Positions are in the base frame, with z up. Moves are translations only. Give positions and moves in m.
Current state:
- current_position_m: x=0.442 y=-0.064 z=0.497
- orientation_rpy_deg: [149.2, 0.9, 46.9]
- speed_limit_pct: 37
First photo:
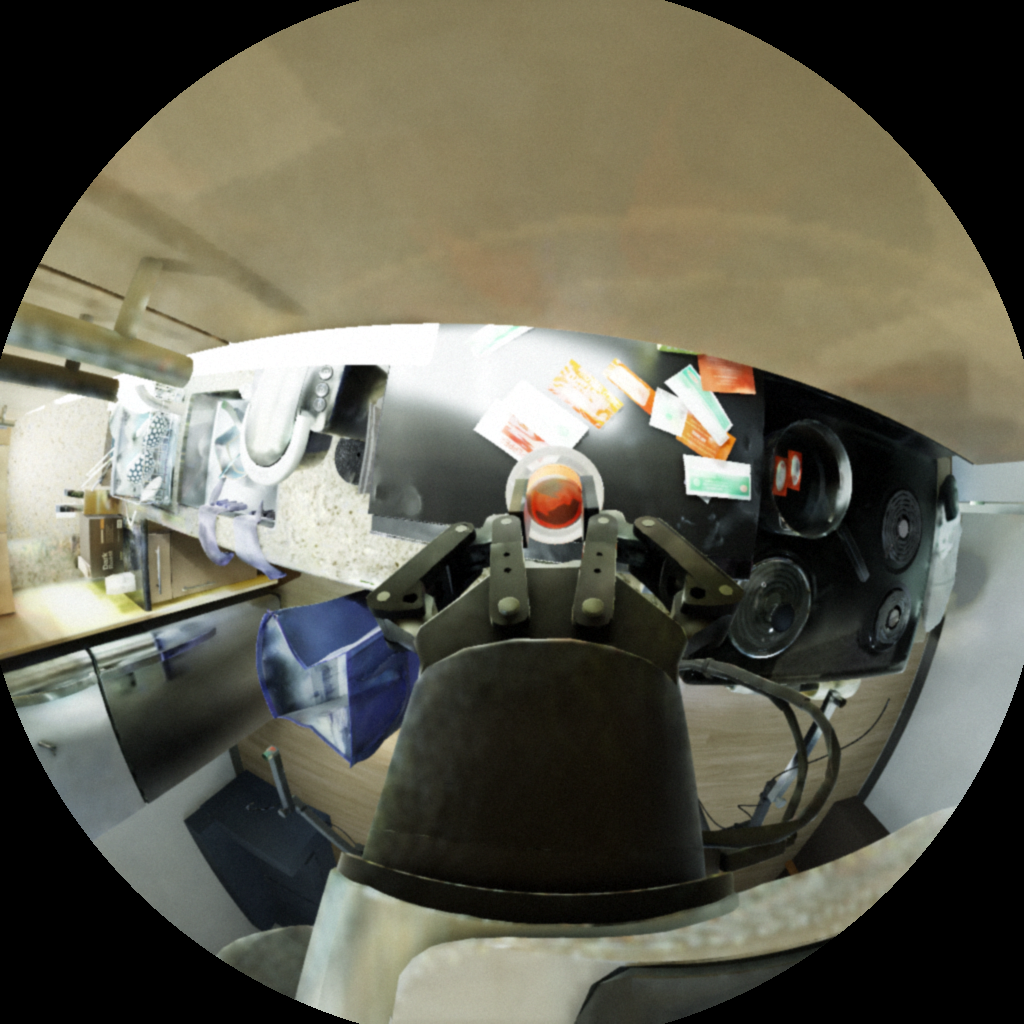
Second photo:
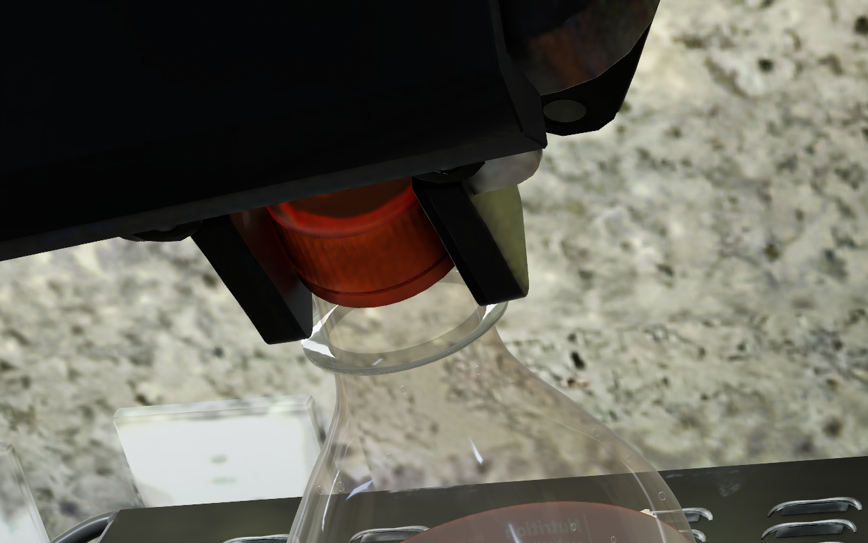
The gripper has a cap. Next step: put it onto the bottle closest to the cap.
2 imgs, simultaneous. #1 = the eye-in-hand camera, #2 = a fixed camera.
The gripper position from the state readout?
x=0.442 y=-0.064 z=0.497
